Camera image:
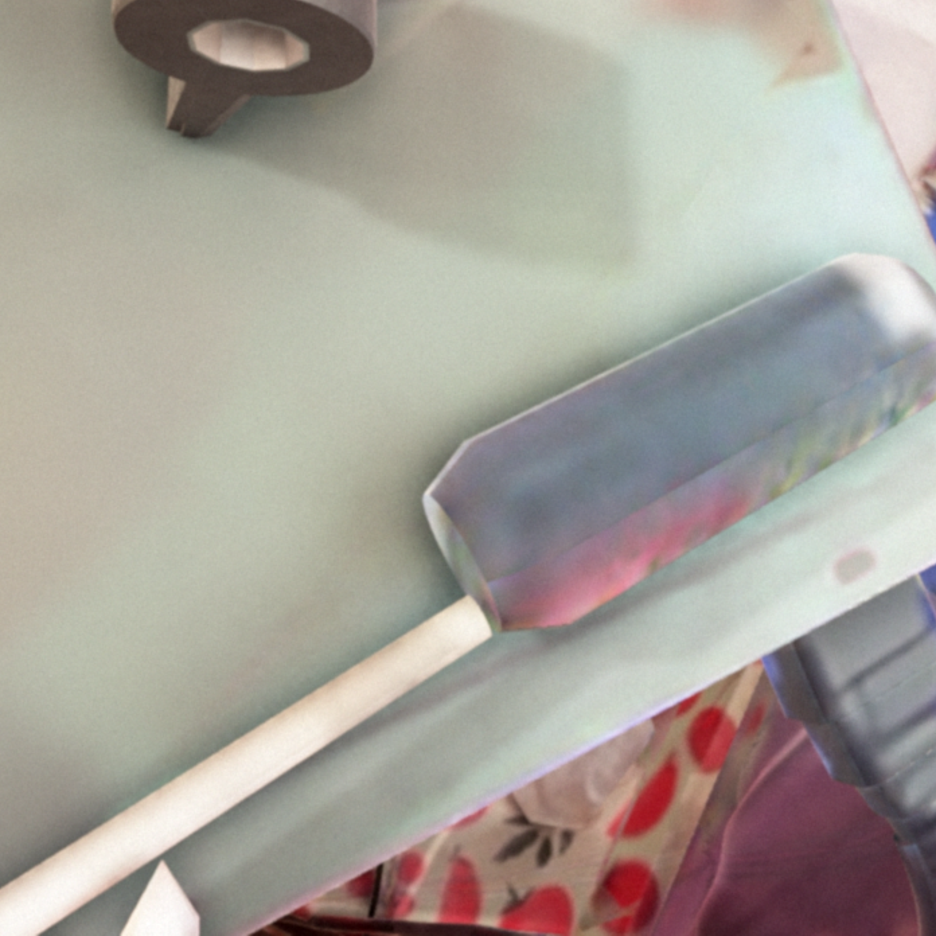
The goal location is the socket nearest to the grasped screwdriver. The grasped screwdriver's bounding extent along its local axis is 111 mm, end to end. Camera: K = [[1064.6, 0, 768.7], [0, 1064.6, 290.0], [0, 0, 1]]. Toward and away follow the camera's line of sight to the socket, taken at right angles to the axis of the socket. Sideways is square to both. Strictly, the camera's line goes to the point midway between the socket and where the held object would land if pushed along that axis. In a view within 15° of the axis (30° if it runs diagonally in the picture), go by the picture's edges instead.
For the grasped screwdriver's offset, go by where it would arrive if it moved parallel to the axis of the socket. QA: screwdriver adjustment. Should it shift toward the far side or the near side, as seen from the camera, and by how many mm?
Near side, 4.8 mm

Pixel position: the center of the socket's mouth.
(249, 46)

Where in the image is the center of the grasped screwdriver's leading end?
(162, 859)

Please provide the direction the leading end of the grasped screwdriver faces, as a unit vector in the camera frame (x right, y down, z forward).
[-0.08, -0.98, 0.20]

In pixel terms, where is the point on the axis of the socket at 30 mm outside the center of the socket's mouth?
(239, 361)
